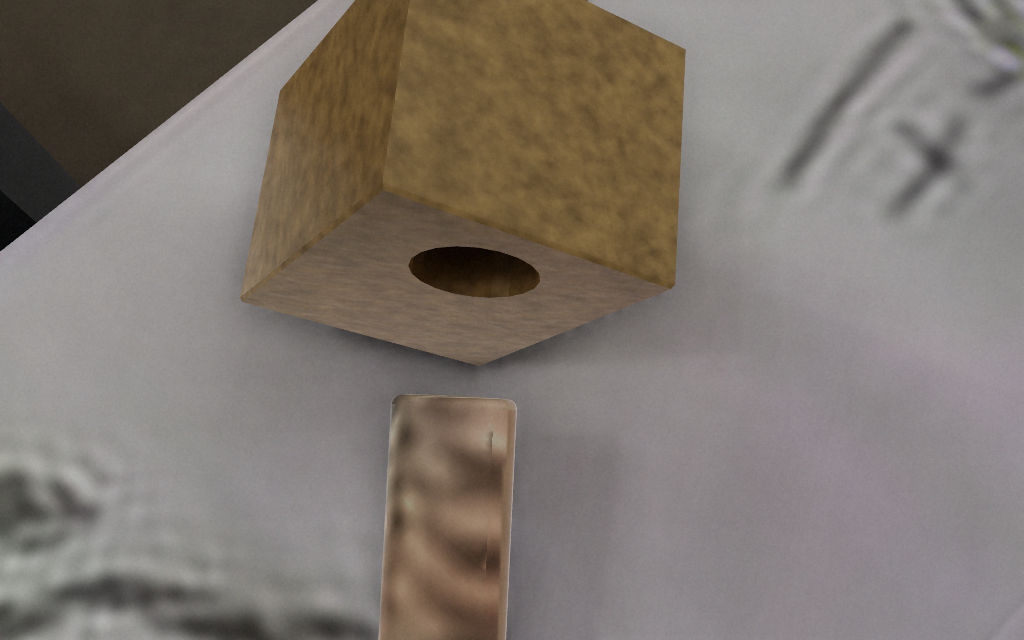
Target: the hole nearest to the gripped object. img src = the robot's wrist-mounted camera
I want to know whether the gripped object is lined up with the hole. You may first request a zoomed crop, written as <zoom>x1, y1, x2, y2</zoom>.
<zoom>140, 10, 770, 640</zoom>
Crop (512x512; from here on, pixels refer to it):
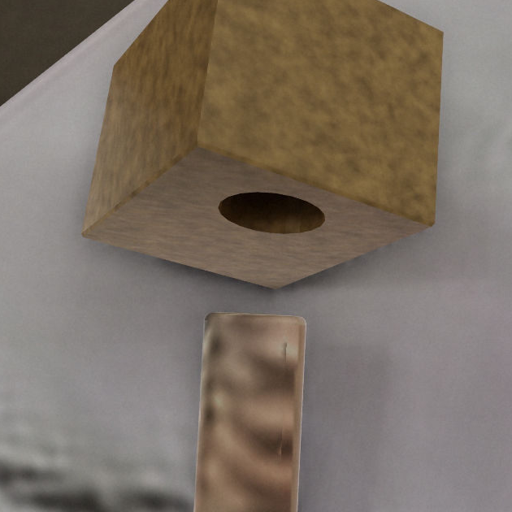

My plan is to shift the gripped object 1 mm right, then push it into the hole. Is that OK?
Not yet. Swing the gripped object's back end 4 degrees left and 16 degrees toward the camera, pivoting on its leading end. Then make that move, and guide it straight in.

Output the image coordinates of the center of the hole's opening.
(271, 214)

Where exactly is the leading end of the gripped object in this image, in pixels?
(255, 314)

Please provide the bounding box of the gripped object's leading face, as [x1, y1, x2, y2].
[204, 311, 306, 317]

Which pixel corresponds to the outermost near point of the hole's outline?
(274, 193)

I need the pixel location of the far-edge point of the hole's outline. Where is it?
(269, 232)

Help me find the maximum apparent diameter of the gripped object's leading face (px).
102

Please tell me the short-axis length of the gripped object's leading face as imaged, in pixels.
2

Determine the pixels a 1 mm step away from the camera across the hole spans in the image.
2.6

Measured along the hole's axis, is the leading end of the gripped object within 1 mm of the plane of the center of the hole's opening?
no

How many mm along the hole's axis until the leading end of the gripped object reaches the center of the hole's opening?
15 mm

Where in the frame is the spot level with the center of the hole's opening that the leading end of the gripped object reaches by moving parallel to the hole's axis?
(267, 212)

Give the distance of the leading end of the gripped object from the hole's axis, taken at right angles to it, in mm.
1
